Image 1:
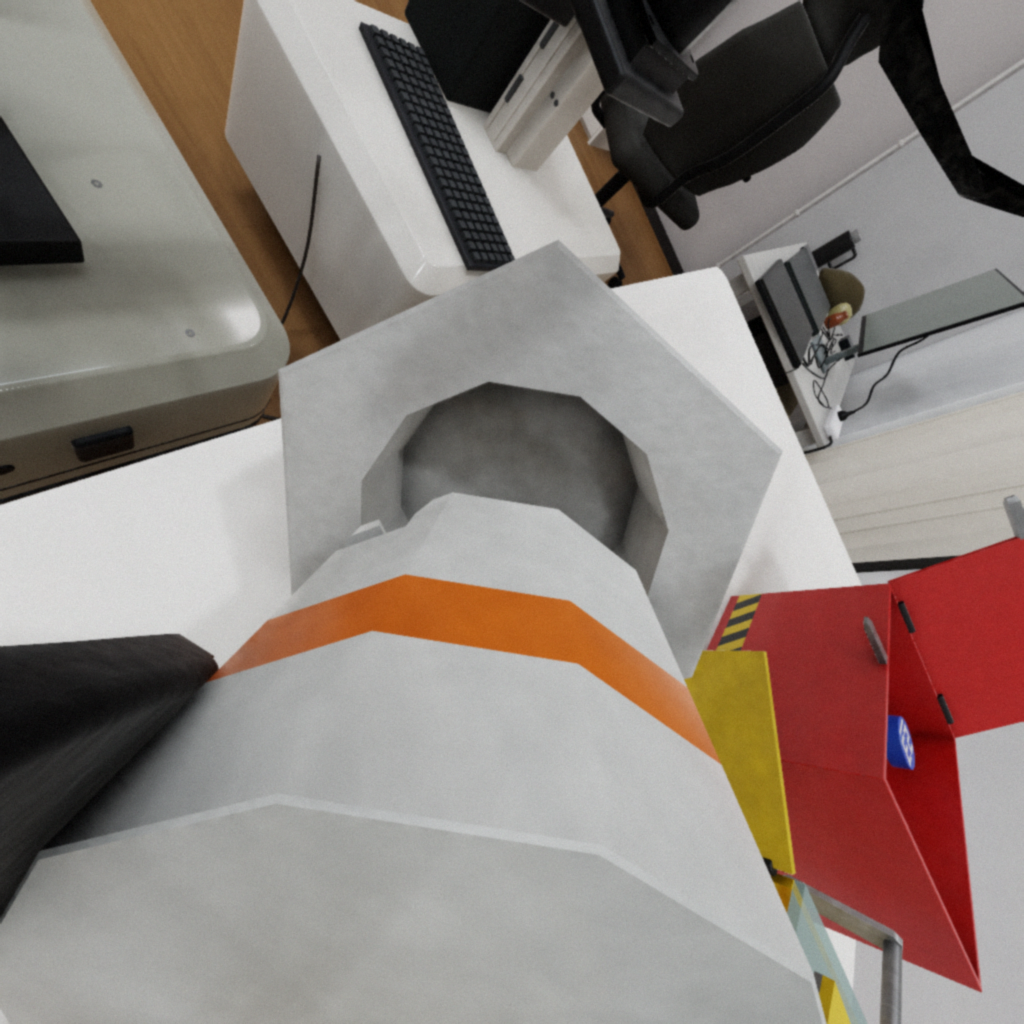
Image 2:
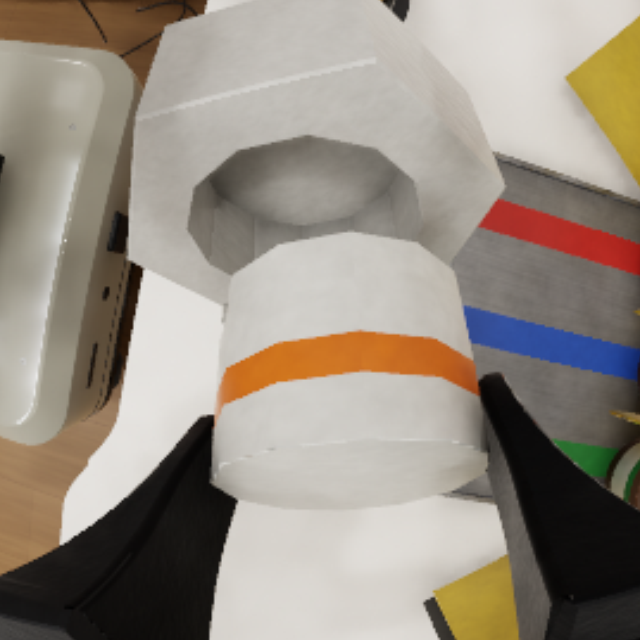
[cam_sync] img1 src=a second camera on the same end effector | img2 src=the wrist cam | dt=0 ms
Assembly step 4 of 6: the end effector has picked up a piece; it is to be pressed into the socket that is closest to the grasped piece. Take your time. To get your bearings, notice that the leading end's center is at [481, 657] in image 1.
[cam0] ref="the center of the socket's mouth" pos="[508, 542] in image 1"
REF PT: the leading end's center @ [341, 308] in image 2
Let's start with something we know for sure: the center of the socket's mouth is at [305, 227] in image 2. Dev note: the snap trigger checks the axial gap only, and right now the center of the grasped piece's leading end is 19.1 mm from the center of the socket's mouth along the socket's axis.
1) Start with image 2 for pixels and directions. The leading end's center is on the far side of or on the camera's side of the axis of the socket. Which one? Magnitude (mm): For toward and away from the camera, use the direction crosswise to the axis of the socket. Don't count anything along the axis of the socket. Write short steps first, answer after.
Image 2: leading end at [341, 308], socket at [305, 227]
Image 1: leading end at [481, 657], socket at [508, 542]
Let g be the gap along the axis, d the offset away from image 2's camera, and s the offset to the right in image 2
s ≈ 8.2 mm
In image 2 it looks 22.2 mm out along the axis: 0.76 g + 0.65 d - 0.02 s = 22.2
In image 1 it looks -1.8 mm across the axis (right is positive): -0.66 d + 0.75 s = -1.8
Solving: g = 19.1 mm, d = 12.0 mm
So: far side, 12.0 mm

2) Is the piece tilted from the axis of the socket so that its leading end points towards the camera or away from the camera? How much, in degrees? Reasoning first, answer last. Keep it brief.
If it were straight, the piece would be seen about 58° from end-on
It's seen about 58° from end-on
Its back end leans 58 - 58 = 0°
So: 0°

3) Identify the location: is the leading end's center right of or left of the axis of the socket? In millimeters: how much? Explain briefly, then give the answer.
Leading end at [341, 308], socket at [305, 227]
Gap along the axis ≈ 19.1 mm
Pushed straight in, it lands at [336, 252]
Its miss has a component of 29.2 px right
Scale that way ≈ 3.55 px/mm
Offset = 29.2 / 3.55 = 8.2 mm
So: right, 8.2 mm
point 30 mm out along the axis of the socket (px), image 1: [495, 632]
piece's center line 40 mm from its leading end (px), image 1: [429, 944]
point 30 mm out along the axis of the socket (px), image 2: [309, 321]
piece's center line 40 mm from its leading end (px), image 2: [350, 449]
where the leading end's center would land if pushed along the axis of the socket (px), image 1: [492, 598]
